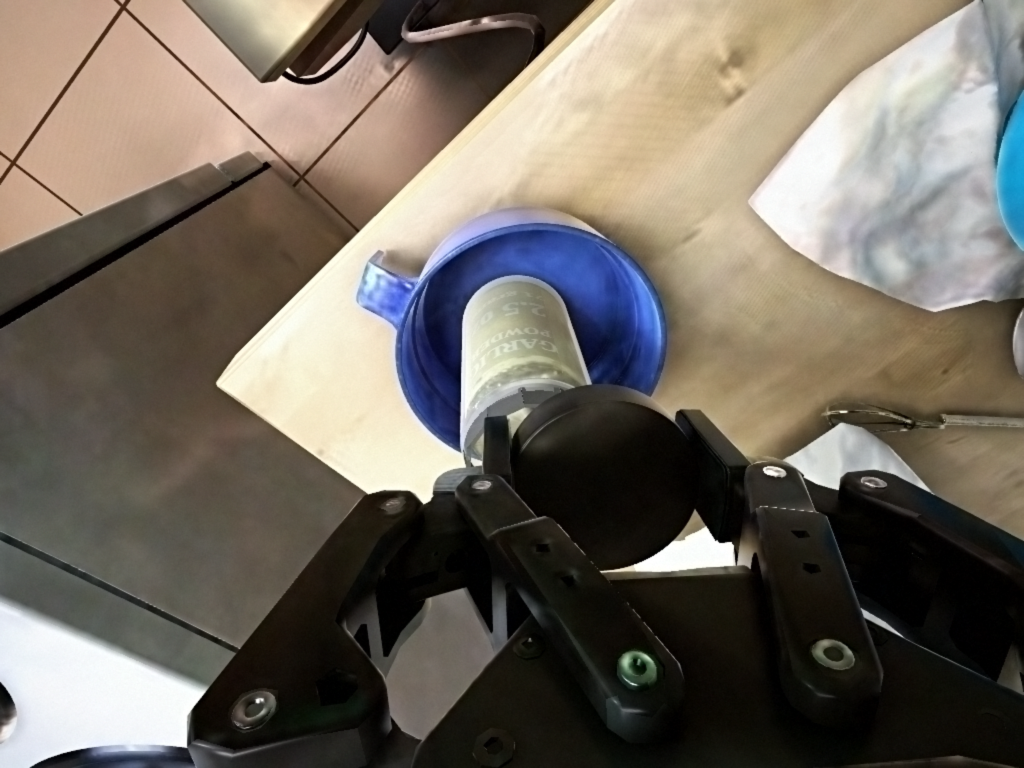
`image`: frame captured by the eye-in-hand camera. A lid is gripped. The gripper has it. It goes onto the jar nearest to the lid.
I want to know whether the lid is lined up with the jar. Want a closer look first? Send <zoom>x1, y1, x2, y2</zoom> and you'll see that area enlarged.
<zoom>440, 250, 830, 640</zoom>
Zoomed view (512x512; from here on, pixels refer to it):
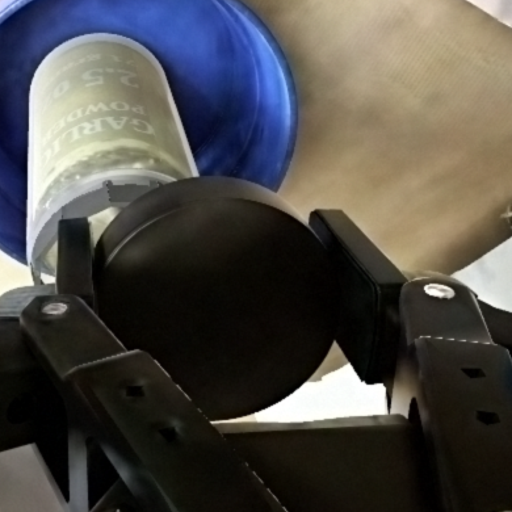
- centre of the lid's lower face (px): (204, 285)
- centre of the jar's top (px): (128, 281)
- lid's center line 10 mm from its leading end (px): (214, 308)
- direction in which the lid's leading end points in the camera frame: [-0.06, -0.33, 0.94]
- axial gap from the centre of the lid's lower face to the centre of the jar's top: 15 mm
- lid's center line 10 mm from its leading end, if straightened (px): (214, 316)
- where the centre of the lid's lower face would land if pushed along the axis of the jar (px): (192, 246)
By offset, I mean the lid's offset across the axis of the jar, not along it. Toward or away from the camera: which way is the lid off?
Toward the camera
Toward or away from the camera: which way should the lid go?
Away from the camera
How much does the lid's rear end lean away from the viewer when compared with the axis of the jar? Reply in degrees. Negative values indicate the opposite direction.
-11
